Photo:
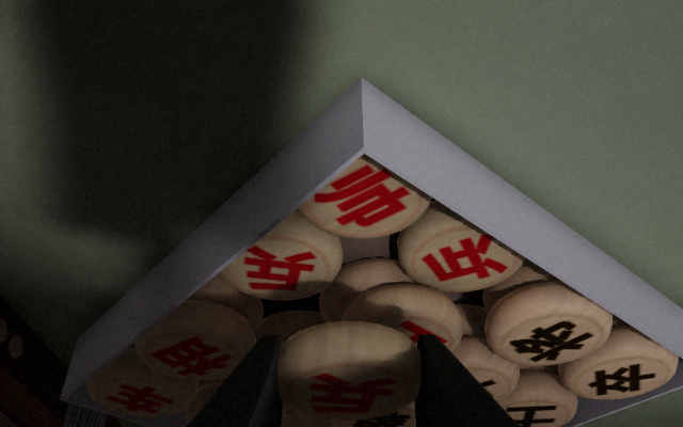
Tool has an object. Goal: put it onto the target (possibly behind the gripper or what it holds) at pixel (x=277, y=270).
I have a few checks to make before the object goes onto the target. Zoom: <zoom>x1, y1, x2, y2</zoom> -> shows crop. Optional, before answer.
<zoom>170, 27, 570, 427</zoom>
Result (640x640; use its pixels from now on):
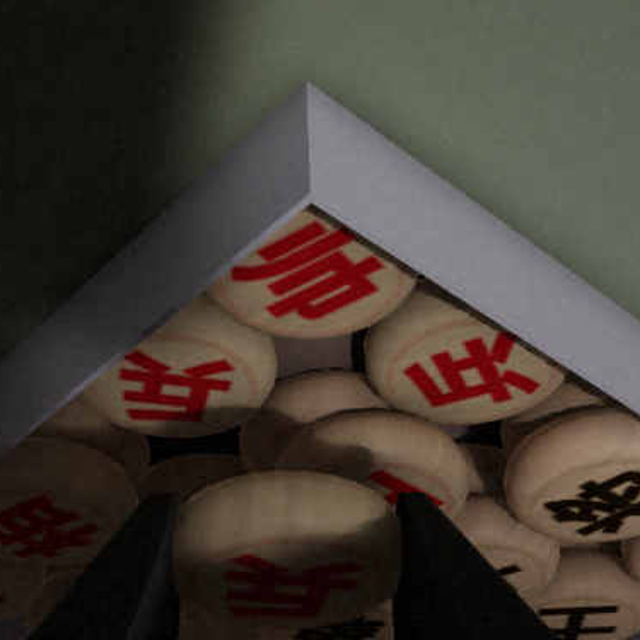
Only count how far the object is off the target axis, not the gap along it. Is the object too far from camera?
No
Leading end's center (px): (286,521)
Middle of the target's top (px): (172,389)
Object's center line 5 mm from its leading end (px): (286,562)
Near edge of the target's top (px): (170,327)
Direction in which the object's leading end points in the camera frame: [-0.01, -0.75, 0.66]
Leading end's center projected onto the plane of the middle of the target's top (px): (283,372)
